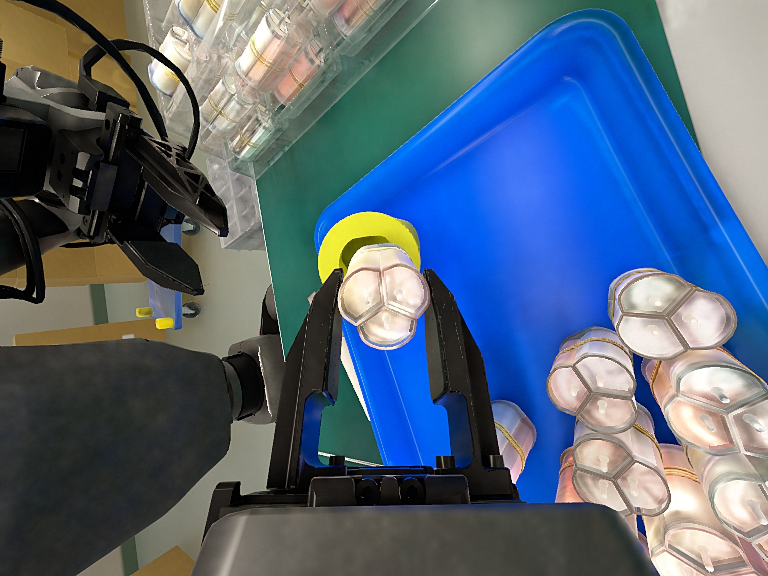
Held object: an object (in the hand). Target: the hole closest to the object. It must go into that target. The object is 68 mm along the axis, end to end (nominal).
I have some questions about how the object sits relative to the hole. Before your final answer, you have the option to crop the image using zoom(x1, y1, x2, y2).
zoom(290, 170, 440, 320)
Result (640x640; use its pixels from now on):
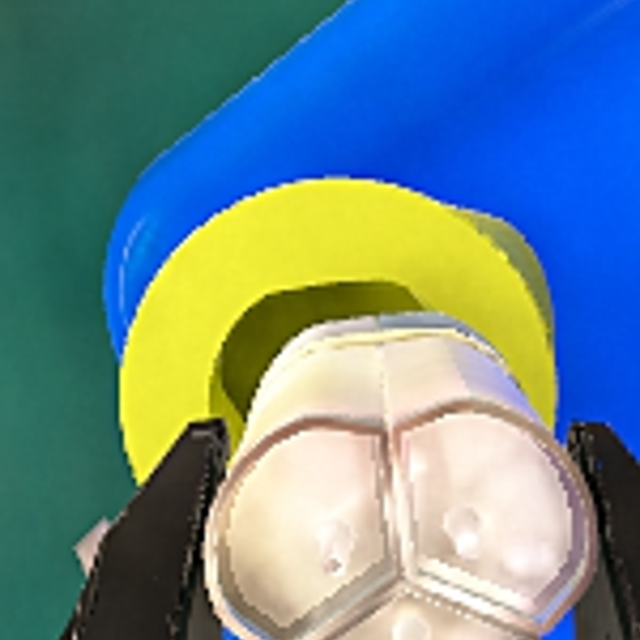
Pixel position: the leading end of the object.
(390, 444)
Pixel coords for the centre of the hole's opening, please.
(342, 404)
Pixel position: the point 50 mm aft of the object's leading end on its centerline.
(400, 538)
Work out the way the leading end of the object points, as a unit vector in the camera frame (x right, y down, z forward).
[-0.03, -0.23, 0.97]
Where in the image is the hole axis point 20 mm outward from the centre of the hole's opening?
(350, 428)
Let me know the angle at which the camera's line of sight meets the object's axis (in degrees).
11°
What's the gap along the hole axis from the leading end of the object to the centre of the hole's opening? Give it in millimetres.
Can't tell exactly when looking along the axis: about 12 to 31 mm. A side view would help.
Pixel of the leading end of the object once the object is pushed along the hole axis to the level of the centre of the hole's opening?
(379, 421)
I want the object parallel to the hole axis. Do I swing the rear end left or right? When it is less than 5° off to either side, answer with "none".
none
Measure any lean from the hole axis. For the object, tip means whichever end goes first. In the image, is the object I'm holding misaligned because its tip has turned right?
Yes
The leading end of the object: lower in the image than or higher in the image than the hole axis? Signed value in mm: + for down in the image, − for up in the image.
+2.7
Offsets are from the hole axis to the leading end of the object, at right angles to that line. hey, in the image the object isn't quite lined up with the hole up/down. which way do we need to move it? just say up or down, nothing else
up
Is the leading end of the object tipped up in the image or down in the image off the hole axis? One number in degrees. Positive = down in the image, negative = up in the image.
+1
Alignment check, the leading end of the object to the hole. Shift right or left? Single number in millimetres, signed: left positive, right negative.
+5.6
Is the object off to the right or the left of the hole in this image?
The right
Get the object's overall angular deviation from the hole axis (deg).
4°
